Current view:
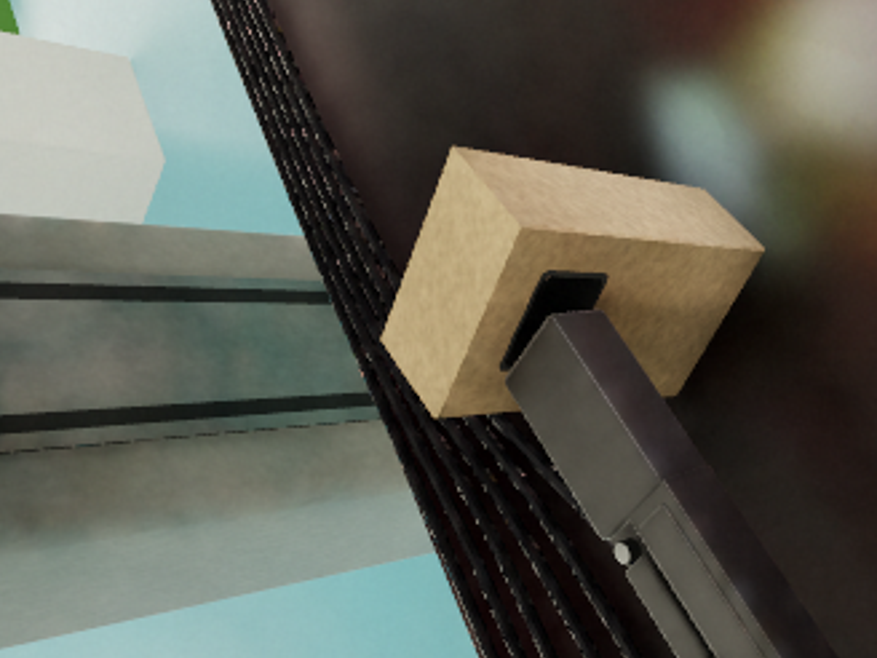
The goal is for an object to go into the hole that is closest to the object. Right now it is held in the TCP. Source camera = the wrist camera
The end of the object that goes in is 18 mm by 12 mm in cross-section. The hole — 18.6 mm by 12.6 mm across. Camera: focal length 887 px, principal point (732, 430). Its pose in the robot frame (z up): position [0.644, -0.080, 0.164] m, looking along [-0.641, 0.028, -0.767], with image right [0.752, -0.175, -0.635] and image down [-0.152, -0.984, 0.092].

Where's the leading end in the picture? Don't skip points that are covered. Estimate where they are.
(551, 343)

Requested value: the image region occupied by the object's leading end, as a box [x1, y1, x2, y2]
[499, 305, 603, 381]

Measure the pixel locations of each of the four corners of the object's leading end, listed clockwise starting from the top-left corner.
(548, 310), (603, 305), (553, 372), (499, 381)

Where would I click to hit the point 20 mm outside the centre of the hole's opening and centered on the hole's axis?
(619, 402)

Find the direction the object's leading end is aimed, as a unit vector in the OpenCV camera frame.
[-0.55, -0.80, 0.25]

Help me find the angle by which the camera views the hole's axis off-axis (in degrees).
53°

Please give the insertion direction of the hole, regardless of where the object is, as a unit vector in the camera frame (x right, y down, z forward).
[-0.60, -0.68, 0.42]

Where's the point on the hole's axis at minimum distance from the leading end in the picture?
(564, 334)

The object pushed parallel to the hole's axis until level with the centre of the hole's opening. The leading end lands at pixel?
(541, 331)

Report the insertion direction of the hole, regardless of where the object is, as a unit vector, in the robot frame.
[-0.61, 0.79, 0.00]

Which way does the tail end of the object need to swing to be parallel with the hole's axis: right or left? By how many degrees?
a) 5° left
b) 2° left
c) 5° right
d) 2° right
c

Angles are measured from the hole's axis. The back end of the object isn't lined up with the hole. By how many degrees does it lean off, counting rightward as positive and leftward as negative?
-5°

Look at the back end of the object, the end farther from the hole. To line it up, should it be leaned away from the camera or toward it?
Toward it

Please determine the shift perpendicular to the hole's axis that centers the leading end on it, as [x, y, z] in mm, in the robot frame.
[1.4, 1.1, -1.8]

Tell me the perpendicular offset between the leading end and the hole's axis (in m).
0.0026 m
